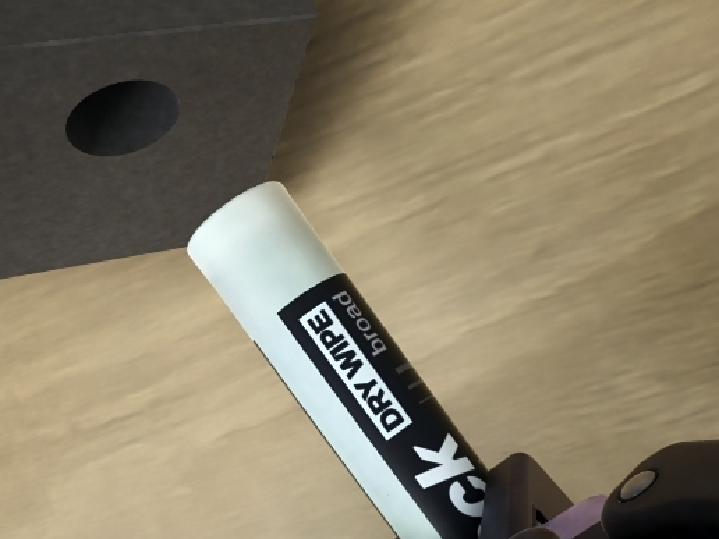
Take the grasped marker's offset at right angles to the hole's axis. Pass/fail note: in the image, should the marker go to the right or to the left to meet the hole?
To the left

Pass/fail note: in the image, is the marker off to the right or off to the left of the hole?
Off to the right

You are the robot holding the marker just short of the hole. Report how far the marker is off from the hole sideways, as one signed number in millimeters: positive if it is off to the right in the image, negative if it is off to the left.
+11.1 mm

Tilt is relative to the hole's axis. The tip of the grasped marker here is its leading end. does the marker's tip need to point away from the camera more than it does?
yes

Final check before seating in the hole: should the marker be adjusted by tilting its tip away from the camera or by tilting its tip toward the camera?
It should be adjusted by tilting its tip 13° away from the camera.

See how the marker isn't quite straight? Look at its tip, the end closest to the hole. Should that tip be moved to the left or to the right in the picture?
Right

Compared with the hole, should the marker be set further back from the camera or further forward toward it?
Further back

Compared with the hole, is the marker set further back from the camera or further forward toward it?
Further forward
